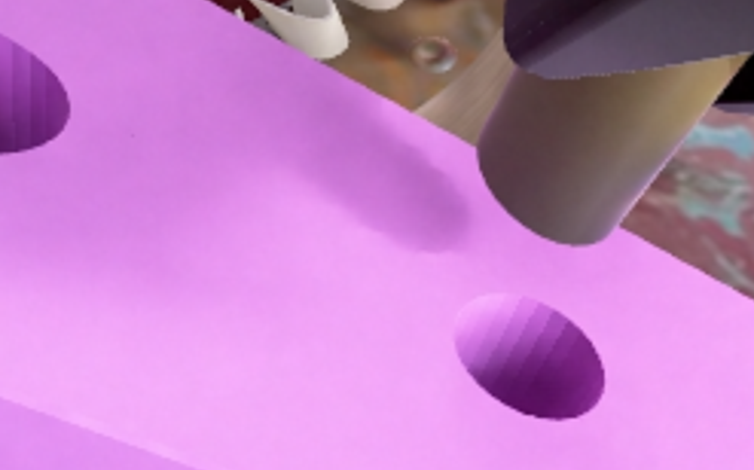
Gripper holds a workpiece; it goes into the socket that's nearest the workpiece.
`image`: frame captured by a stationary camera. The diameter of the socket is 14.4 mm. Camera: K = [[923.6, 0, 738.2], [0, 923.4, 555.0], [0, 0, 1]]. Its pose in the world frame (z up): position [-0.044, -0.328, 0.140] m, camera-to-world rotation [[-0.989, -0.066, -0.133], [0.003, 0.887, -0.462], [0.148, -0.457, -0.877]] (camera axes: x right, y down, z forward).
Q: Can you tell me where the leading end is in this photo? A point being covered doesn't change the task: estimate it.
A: (550, 180)
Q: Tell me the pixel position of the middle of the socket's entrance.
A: (532, 355)
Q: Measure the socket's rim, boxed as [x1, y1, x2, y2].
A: [453, 293, 605, 419]
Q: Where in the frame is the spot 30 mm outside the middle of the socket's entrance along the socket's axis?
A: (693, 76)
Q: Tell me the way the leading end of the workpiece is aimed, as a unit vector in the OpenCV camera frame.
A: [-0.57, 0.35, 0.74]
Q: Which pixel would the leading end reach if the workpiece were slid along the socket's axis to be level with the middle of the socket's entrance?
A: (502, 278)
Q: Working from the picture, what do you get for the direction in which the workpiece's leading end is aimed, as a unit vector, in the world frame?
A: [0.44, -0.04, -0.90]
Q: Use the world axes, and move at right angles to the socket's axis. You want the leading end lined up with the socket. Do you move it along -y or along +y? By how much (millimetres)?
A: +y, 8.3 mm
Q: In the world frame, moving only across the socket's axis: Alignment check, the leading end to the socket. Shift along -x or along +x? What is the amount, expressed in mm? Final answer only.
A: -x, 3.6 mm
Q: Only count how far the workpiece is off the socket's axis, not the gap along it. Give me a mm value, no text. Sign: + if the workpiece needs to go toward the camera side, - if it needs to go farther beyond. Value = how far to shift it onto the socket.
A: 7.2
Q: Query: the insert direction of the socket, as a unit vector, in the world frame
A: [0.39, 0.11, -0.91]
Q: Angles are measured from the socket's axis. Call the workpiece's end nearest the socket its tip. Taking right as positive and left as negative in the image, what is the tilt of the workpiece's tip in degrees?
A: -5.0°
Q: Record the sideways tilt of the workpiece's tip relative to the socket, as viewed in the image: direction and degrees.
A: Left, 5.0°
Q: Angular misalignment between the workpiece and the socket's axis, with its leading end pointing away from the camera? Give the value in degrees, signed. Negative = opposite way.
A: 7.4
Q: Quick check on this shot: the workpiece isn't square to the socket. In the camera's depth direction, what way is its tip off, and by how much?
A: Away from the camera, 7.4°
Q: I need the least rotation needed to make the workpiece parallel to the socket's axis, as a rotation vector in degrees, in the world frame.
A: [8, 3, 4]
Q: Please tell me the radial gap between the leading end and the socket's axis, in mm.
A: 9.1 mm
